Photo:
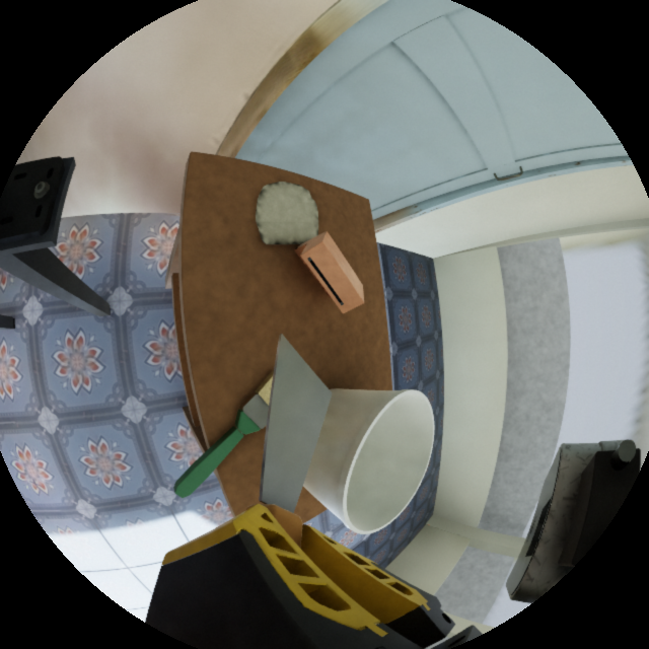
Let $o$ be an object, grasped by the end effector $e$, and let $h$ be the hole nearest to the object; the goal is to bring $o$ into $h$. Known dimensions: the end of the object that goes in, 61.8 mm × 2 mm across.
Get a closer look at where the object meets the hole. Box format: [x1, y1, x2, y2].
[160, 240, 540, 620]
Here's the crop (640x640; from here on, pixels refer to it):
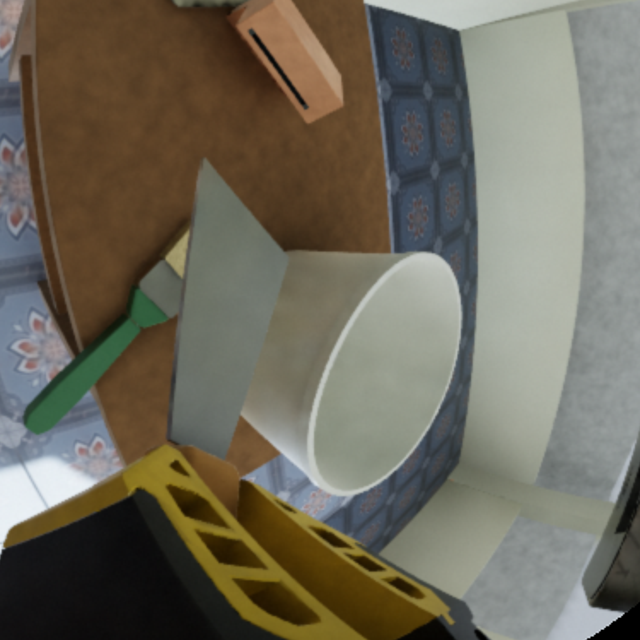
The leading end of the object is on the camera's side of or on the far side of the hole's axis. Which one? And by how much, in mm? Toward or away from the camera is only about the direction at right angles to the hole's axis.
Far side, 0.2 mm
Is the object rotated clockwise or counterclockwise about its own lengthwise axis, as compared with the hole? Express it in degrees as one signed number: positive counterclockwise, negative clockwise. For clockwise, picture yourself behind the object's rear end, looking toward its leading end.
0
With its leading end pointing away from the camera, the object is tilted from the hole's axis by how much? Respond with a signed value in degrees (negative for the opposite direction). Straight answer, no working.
6
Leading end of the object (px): (248, 212)
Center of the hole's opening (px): (279, 70)
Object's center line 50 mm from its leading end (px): (227, 308)
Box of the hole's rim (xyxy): [251, 33, 305, 105]
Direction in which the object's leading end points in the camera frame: [0.08, -0.49, 0.87]
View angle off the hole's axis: 25°
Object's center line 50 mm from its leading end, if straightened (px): (226, 316)
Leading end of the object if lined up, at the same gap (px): (249, 212)
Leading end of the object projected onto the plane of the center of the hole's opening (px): (278, 70)
